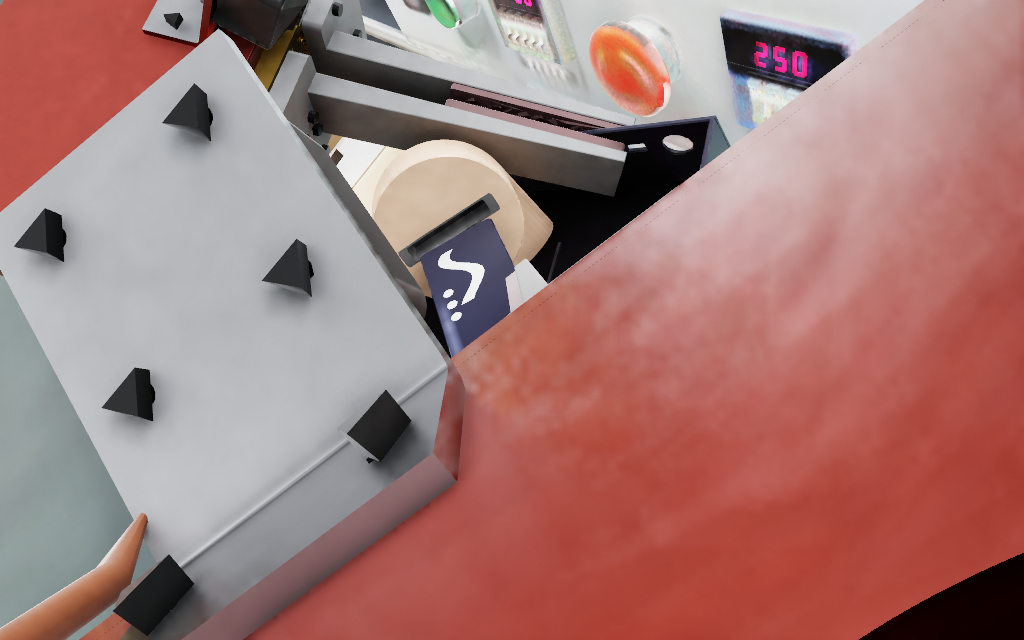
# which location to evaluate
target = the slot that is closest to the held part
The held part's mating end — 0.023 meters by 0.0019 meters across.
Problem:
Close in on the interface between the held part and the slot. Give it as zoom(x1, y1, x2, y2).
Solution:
zoom(370, 200, 560, 390)
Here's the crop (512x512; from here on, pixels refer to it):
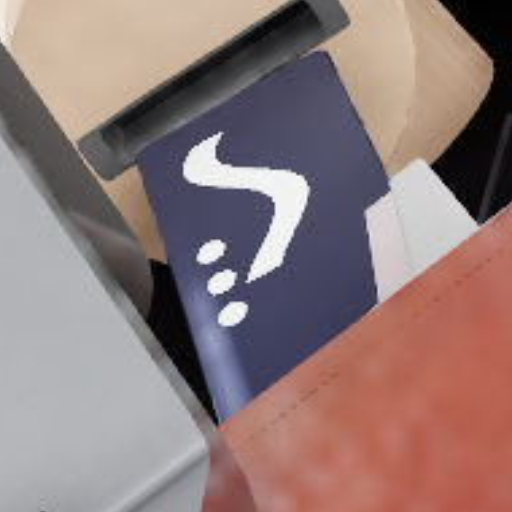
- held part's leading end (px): (231, 103)
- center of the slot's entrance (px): (212, 82)
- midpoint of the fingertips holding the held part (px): (325, 380)
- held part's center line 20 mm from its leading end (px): (274, 211)
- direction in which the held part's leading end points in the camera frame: [-0.27, -0.60, 0.76]
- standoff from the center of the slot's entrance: 0.37 cm
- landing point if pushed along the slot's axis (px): (228, 91)
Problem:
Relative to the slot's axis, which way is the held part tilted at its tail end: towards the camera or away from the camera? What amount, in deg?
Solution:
12 degrees away
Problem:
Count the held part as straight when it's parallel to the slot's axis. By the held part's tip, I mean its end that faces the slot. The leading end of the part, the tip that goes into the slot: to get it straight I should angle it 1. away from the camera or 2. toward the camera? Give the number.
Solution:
1
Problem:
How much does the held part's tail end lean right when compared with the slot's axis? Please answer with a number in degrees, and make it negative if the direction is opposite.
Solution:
5
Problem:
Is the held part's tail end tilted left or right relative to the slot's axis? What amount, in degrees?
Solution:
5 degrees right
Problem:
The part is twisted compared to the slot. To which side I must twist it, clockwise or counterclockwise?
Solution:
Counterclockwise
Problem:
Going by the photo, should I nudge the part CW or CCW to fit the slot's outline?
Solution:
Nudge it 4° CCW.
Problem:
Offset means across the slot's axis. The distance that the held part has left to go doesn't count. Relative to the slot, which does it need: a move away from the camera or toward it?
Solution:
toward
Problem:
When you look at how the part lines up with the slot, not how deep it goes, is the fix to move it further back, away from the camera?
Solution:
No
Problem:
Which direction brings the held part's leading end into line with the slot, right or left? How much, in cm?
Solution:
0.14 cm left
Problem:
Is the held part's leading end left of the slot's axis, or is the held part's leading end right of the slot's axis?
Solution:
right
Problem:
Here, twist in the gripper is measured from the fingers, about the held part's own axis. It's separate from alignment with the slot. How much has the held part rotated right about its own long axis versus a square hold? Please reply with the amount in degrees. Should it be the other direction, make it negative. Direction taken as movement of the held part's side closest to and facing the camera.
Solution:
7
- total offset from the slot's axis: 0.20 cm
